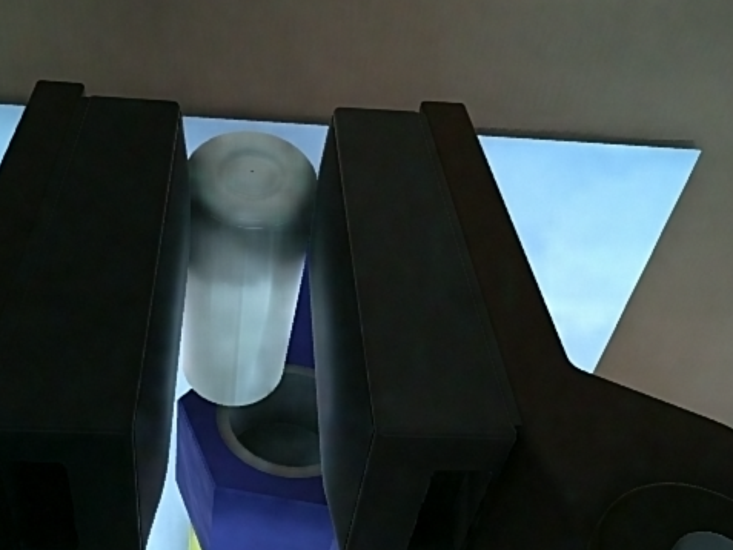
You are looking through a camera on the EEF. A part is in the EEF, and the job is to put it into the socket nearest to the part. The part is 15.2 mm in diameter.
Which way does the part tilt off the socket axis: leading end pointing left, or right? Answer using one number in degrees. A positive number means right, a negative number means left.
-1
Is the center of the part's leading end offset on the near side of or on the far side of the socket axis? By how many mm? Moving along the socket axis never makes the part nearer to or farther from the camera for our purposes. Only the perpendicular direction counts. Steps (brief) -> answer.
Leading end at [232, 362], socket at [290, 416]
Gap along the axis ≈ 14.9 mm
Pushed straight in, it lands at [227, 427]
Its miss has a component of 18.9 px to the near side
Scale that way ≈ 4.59 px/mm
Offset = 18.9 / 4.59 = 4.1 mm
So: near side, 4.1 mm
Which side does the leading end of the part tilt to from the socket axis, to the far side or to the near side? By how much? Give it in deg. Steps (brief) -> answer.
If it were straight, the part would be seen about 45° from end-on
It's seen about 32° from end-on
Its back end leans 45 - 32 = 13° to the near side, so its leading end points to the far side
So: far side, 13 deg
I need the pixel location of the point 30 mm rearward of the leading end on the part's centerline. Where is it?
[246, 227]
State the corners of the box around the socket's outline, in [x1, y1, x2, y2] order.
[228, 372, 352, 466]
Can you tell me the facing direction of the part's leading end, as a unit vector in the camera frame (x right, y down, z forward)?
[-0.10, 0.57, 0.82]
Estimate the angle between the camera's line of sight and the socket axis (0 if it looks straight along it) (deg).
42 deg
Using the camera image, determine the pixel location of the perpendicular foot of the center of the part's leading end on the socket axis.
[302, 352]
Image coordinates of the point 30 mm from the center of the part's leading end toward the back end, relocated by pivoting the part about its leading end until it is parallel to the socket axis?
[248, 190]
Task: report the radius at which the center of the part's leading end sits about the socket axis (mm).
11.0 mm
